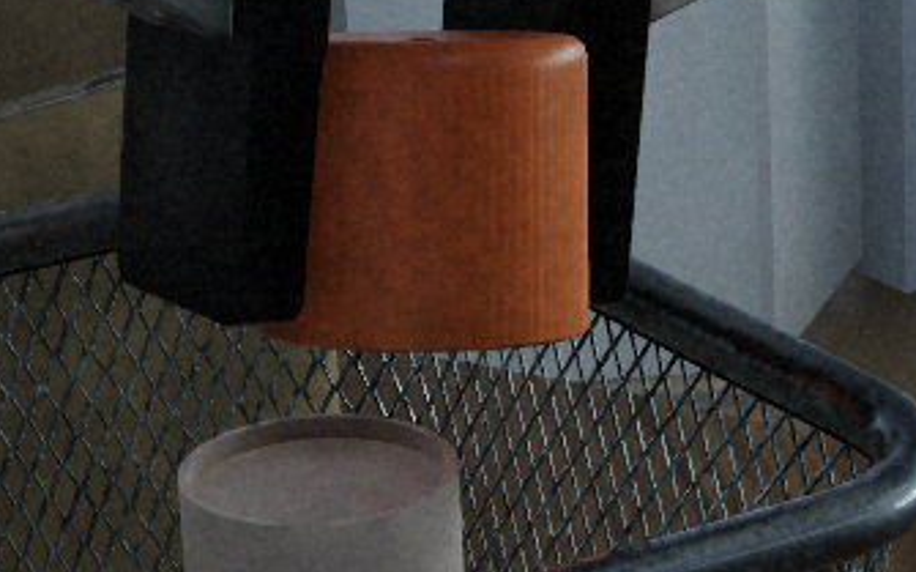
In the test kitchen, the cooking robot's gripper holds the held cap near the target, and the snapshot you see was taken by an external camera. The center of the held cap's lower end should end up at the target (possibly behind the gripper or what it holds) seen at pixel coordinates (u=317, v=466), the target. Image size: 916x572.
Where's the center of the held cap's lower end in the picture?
(423, 330)
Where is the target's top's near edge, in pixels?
(318, 526)
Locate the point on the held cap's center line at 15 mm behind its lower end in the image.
(422, 151)
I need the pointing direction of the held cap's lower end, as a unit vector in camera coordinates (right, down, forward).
[0.01, 0.99, 0.17]
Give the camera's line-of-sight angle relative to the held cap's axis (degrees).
82
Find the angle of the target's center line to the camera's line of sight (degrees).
66
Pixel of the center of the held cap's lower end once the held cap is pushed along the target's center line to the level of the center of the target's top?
(428, 451)
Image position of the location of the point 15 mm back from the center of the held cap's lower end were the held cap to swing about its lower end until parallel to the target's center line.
(415, 160)
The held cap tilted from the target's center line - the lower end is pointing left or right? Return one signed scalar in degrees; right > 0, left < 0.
-3
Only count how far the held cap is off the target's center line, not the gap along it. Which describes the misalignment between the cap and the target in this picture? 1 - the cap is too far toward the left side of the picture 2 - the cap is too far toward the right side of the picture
2
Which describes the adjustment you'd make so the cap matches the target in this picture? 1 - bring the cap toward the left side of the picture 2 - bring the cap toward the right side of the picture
1
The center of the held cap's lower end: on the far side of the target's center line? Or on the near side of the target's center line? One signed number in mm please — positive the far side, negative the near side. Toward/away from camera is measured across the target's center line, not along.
+2
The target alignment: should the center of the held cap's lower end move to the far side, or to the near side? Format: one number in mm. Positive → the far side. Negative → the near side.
-2
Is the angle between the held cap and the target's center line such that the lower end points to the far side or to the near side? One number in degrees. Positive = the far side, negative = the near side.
-14
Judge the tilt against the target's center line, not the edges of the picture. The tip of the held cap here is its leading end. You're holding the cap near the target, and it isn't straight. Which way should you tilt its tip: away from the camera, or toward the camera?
away
